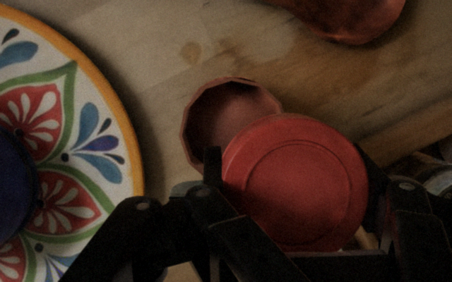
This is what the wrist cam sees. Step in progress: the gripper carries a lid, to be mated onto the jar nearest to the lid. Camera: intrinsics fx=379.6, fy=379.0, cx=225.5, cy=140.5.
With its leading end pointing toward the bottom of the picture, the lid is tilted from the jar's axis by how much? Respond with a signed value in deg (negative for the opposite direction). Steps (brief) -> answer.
Leading end at (285, 181)
20 mm back along its center line: (296, 194)
If it were straight, that would be at (295, 195)
The difference has a component of 1.3 px toward the top of the picture
At about 2.7 px/mm, that's 1.3 / 2.7 = 0.5 mm
Its tail end leans asin(0.5 / 20) = 1° that way, so its leading end points toward the bottom of the picture
=> 1

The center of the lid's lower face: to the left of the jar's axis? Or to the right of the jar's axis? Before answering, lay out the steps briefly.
Leading end at (285, 181), jar at (234, 133)
Gap along the axis ≈ 19.4 mm
Pushed straight on, it lands at (278, 171)
Its miss has a component of 44.3 px right
Scale that way ≈ 2.18 px/mm
Offset = 44.3 / 2.18 = 20.3 mm
=> right

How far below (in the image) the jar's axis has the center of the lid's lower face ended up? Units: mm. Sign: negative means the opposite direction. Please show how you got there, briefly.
Leading end at (285, 181), jar at (234, 133)
Gap along the axis ≈ 19.4 mm
Pushed straight on, it lands at (278, 171)
Its miss has a component of 38.0 px toward the bottom of the picture
Scale that way ≈ 2.15 px/mm
Offset = 38.0 / 2.15 = 17.7 mm
=> 17.7

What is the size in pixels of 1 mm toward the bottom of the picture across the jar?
2.2
